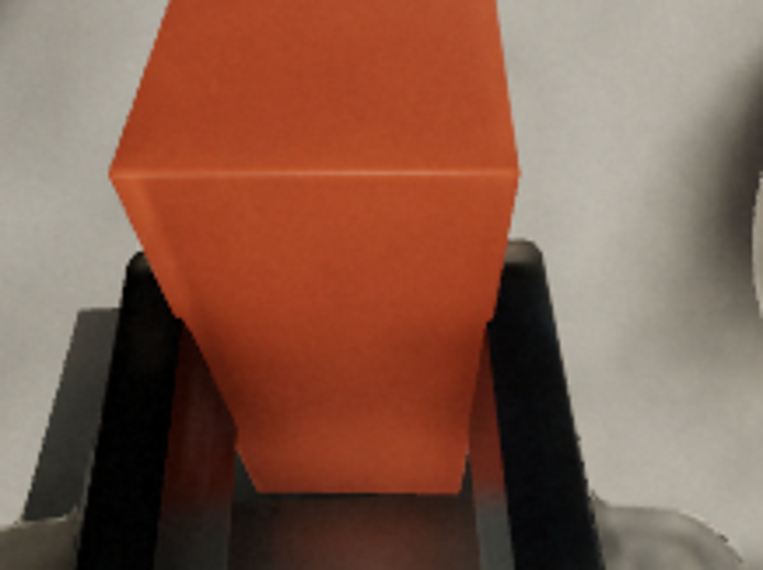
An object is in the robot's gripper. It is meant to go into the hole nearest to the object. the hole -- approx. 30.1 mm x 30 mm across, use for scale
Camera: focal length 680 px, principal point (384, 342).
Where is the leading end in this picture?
(361, 403)
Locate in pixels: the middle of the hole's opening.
(279, 409)
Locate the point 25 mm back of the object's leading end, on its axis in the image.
(351, 305)
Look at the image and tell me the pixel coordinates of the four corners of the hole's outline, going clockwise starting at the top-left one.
(195, 334), (373, 327), (378, 496), (170, 505)
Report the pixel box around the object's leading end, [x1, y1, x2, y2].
[255, 326, 460, 495]
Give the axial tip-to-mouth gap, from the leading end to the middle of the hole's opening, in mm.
1.8
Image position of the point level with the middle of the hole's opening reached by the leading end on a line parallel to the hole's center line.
(361, 409)
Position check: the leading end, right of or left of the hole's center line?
Right
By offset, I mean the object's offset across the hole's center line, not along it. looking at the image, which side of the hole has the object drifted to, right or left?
right
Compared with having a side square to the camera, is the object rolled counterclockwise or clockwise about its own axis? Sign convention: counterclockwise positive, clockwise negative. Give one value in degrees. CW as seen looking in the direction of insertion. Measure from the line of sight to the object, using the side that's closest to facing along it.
-7
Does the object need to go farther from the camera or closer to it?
Farther from the camera, by 3.1 mm.
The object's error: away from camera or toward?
Toward the camera.
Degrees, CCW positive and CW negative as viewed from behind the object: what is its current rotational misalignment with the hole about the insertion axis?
-3°
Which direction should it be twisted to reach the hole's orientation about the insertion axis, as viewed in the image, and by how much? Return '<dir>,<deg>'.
counterclockwise,3
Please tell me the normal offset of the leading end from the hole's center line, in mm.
12.8
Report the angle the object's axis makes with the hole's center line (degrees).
0
